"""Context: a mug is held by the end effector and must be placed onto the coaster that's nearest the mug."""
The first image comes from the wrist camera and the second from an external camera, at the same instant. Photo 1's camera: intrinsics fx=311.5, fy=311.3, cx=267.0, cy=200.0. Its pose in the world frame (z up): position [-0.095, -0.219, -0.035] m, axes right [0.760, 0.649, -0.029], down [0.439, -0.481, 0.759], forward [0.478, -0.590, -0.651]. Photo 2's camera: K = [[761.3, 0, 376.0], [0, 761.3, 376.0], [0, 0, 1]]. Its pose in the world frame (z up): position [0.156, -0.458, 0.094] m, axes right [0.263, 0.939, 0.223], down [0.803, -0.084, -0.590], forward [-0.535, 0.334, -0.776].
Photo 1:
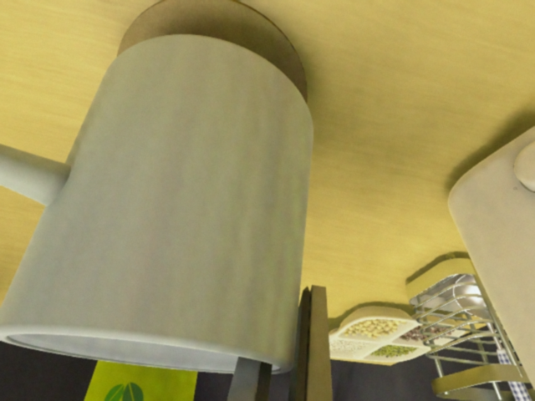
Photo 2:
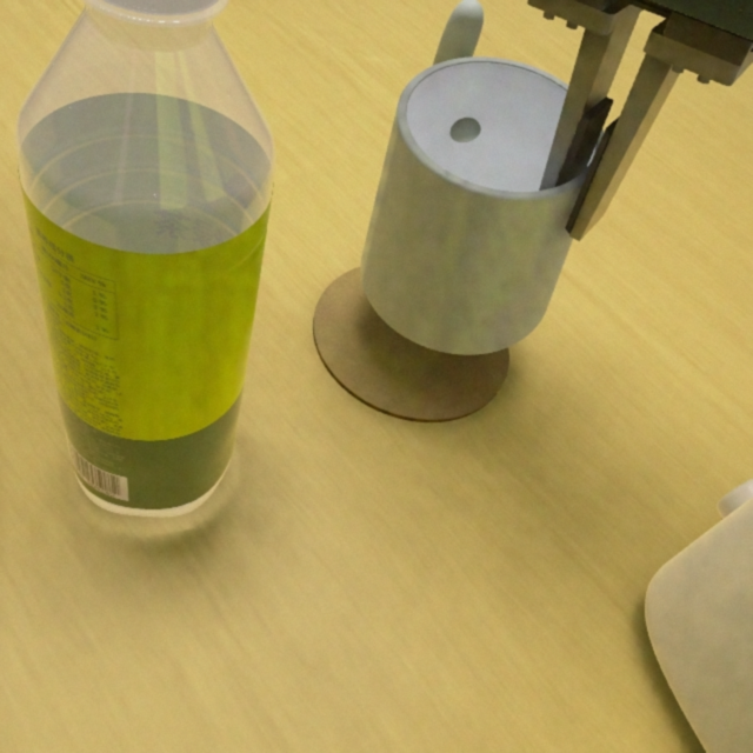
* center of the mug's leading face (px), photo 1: (210, 132)
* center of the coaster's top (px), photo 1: (213, 102)
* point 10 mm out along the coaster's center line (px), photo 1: (211, 113)
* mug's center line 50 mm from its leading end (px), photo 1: (185, 235)
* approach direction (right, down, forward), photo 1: [0.03, -0.76, 0.65]
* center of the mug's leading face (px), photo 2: (455, 277)
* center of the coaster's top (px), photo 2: (413, 334)
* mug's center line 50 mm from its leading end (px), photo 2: (478, 199)
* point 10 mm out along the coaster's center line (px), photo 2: (419, 321)
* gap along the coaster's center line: 38.7 mm
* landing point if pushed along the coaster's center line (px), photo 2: (431, 330)
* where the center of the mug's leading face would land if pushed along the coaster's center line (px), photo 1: (221, 86)
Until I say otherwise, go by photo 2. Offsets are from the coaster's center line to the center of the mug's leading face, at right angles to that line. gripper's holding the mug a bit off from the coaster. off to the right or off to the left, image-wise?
to the right
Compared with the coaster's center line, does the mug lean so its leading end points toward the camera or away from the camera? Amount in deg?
away, 7°
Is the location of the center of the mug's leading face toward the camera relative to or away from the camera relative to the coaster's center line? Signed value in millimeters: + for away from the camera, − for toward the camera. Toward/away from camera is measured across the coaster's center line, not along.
7.6
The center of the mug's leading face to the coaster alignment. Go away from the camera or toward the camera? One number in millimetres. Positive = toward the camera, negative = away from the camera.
7.6
